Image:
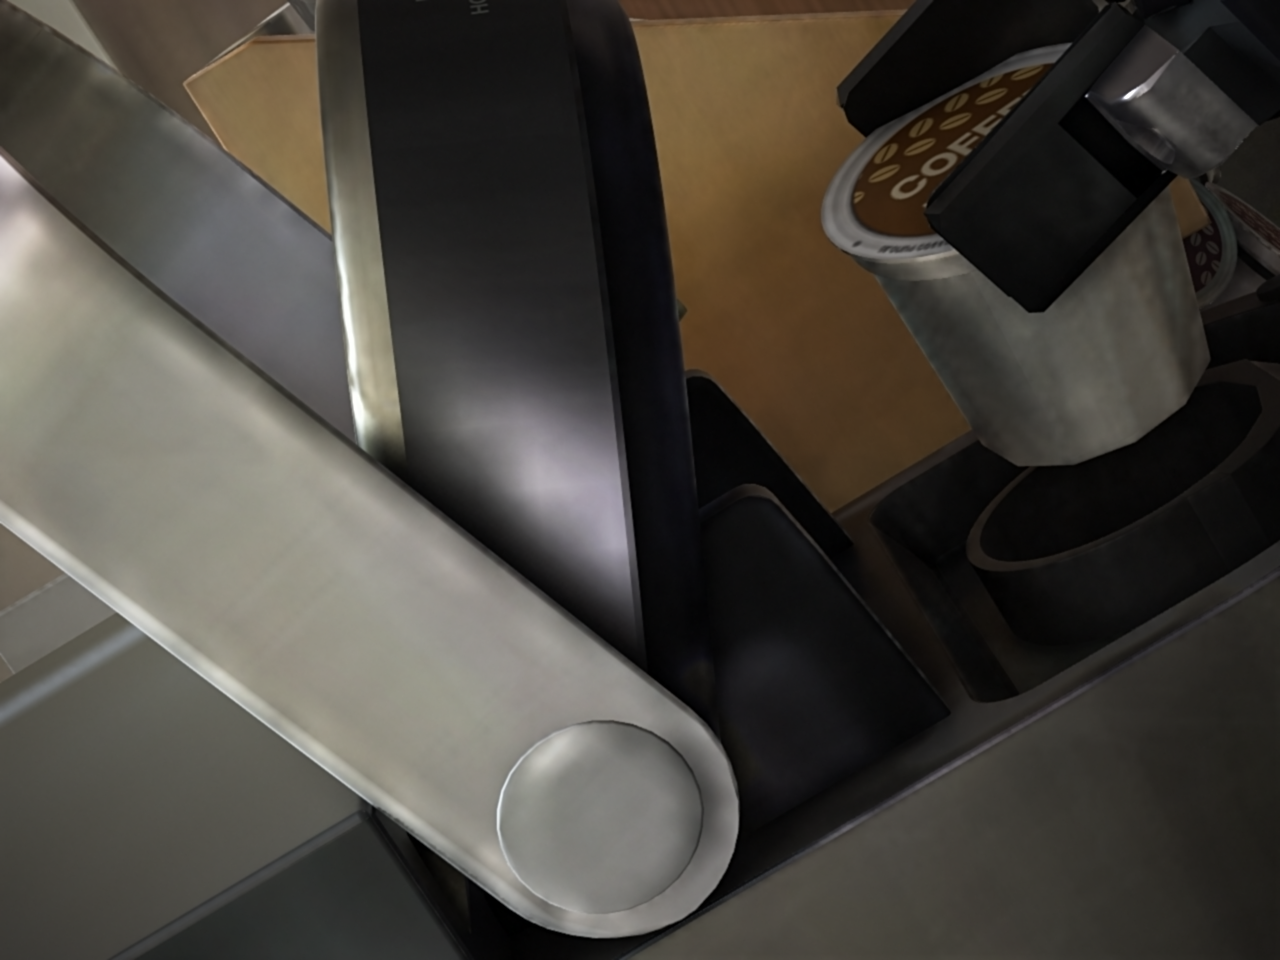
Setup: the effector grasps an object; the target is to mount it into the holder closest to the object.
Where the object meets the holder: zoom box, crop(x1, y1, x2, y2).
crop(840, 200, 1280, 640)
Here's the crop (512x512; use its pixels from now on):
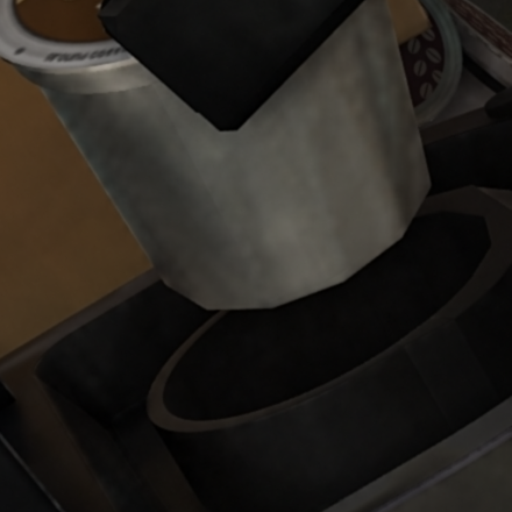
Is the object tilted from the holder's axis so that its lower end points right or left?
left
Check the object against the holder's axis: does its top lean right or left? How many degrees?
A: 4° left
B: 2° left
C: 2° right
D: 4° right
D
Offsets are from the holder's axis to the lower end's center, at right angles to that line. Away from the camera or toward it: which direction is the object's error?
Away from the camera.
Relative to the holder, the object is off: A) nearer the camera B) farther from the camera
B
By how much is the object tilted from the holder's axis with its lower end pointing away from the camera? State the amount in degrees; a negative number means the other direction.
15
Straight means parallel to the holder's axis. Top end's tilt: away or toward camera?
toward
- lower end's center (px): (296, 220)
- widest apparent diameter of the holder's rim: 367 px
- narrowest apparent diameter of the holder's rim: 121 px
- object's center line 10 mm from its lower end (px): (268, 160)
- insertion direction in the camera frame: [0.51, 0.82, 0.25]
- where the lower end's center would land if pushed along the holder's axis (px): (324, 270)
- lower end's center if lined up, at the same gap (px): (296, 264)
